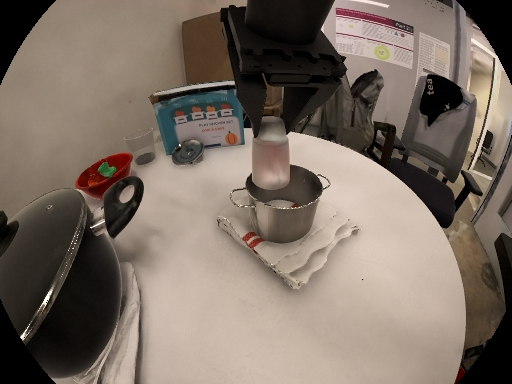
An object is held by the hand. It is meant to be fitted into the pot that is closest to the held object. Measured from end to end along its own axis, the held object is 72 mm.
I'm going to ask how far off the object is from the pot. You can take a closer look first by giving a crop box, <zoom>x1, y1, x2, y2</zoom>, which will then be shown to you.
<zoom>140, 50, 340, 250</zoom>
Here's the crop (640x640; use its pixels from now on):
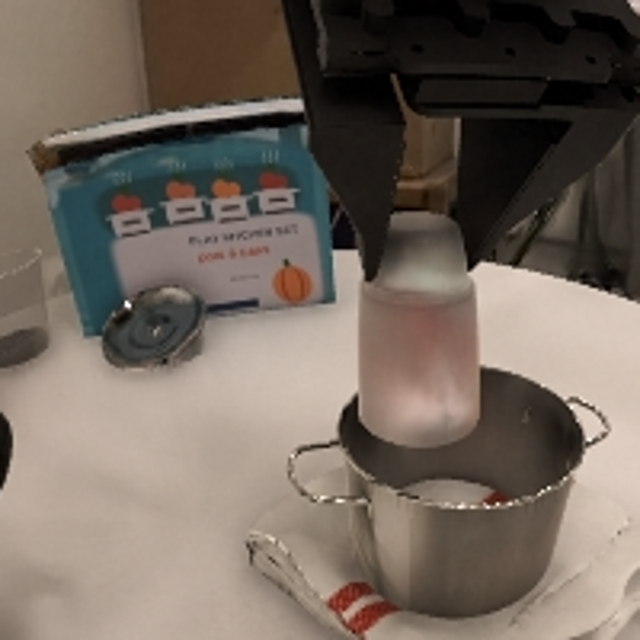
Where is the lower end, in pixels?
(418, 411)
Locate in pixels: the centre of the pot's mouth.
(462, 424)
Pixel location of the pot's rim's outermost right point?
(579, 430)
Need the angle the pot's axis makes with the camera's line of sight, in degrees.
57°
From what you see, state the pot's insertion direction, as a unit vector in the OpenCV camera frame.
[0.03, 0.80, 0.59]
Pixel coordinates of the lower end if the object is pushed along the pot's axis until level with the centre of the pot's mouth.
(418, 424)
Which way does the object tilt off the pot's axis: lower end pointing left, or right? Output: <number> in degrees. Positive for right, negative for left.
-1
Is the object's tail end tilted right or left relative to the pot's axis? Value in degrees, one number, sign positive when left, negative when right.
-1
